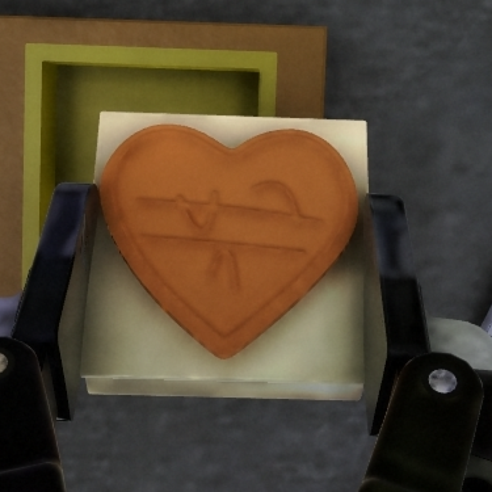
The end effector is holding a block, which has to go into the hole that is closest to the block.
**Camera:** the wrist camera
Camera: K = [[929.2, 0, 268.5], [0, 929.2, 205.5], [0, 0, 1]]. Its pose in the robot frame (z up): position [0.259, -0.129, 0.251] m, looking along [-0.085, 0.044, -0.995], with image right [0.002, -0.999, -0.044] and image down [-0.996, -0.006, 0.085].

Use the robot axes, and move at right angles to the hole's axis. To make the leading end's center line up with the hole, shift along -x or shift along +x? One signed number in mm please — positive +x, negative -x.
17.2
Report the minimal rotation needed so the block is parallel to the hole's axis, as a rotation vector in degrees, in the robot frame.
[-5, -27, 0]
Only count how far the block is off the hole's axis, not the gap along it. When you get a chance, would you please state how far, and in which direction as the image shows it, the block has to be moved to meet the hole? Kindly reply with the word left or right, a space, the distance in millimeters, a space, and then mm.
left 22.9 mm
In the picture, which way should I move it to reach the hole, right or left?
left
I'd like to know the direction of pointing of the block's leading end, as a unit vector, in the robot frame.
[-0.45, 0.08, -0.89]
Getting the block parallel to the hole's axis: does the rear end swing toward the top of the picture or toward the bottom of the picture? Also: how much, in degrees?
down, 26.9 degrees
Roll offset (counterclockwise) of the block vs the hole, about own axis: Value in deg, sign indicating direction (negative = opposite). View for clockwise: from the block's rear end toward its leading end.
1.3
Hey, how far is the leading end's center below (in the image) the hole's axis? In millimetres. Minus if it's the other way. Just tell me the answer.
17.3
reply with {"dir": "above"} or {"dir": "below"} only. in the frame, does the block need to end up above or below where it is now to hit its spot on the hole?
{"dir": "above"}
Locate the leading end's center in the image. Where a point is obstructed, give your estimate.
(229,269)
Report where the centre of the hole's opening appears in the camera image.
(147,173)
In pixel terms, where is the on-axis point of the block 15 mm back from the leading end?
(229,244)
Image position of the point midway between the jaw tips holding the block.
(231,219)
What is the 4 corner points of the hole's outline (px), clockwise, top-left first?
(41,60), (259,68), (251,284), (38,274)
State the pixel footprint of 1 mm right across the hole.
4.2
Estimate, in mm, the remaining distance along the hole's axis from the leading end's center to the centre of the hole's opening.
Hard to tell when looking along the axis: roughly 30 to 53 mm. A look from the side would settle it.
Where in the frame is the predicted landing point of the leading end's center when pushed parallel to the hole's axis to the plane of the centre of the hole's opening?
(243,245)
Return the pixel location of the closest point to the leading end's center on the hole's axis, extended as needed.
(113,182)
